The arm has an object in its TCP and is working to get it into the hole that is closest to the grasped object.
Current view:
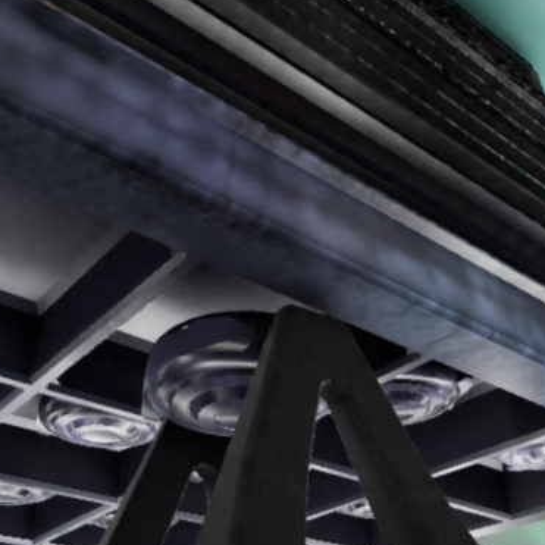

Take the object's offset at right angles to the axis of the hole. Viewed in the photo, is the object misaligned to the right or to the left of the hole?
Right

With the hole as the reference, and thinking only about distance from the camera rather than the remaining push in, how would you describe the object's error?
Closer to the camera than the target

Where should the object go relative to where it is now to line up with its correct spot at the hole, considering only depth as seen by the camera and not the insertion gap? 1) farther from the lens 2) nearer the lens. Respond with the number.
1

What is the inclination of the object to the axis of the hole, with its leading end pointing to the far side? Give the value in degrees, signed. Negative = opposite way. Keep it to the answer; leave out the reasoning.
1

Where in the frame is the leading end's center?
(244, 356)

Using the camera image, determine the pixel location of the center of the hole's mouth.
(226, 372)

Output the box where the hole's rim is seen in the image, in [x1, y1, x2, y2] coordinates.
[44, 262, 422, 443]

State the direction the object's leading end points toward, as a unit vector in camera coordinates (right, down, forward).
[-0.01, -0.67, 0.74]

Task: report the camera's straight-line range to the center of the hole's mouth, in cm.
15.4 cm

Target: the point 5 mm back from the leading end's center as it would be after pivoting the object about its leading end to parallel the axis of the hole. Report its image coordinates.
(244, 379)

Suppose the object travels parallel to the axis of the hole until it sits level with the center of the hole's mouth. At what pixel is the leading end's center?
(244, 338)

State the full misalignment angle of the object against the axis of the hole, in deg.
1°
